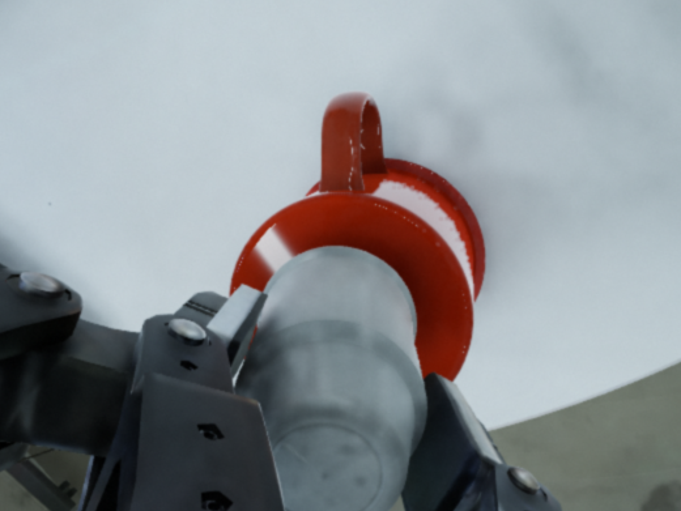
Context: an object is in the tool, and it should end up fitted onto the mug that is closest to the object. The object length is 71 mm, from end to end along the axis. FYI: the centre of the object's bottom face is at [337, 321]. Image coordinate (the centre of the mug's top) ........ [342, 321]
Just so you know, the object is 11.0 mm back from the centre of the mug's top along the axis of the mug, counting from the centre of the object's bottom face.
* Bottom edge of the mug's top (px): [342, 428]
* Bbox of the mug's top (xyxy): [229, 198, 467, 428]
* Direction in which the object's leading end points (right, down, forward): [0.02, -0.31, 0.95]
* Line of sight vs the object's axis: 20°
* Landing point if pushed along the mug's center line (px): [345, 309]
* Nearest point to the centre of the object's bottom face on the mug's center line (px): [333, 334]

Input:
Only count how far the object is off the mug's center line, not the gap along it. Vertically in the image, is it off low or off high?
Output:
High

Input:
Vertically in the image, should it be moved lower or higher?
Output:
Lower
